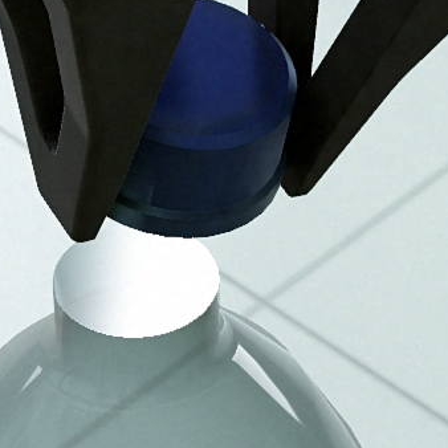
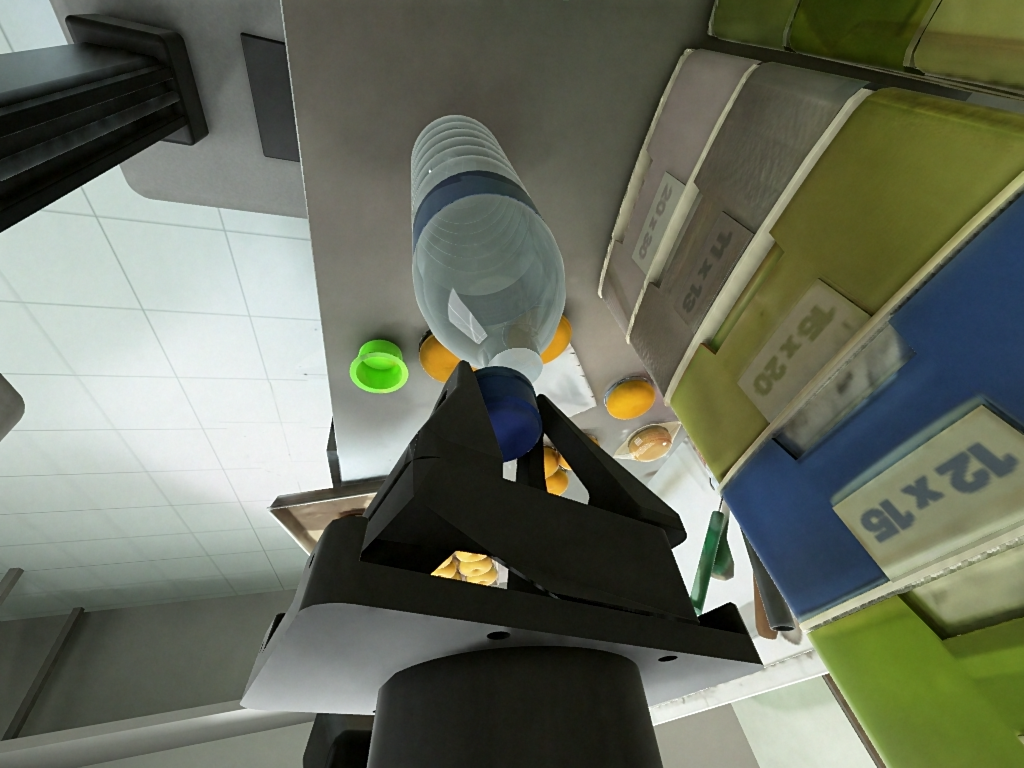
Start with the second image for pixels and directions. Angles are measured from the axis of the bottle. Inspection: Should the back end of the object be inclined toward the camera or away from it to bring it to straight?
The back end should be inclined 11° away from the camera.
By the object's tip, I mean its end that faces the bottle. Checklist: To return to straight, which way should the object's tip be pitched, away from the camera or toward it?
The tip should be pitched 11° toward the camera.
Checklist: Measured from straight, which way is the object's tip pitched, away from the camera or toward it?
The tip is pitched 11° away from the camera.
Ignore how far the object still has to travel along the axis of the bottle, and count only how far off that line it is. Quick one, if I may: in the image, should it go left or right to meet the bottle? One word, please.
right
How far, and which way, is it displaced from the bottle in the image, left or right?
12 mm left
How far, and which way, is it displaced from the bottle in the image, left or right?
12 mm left
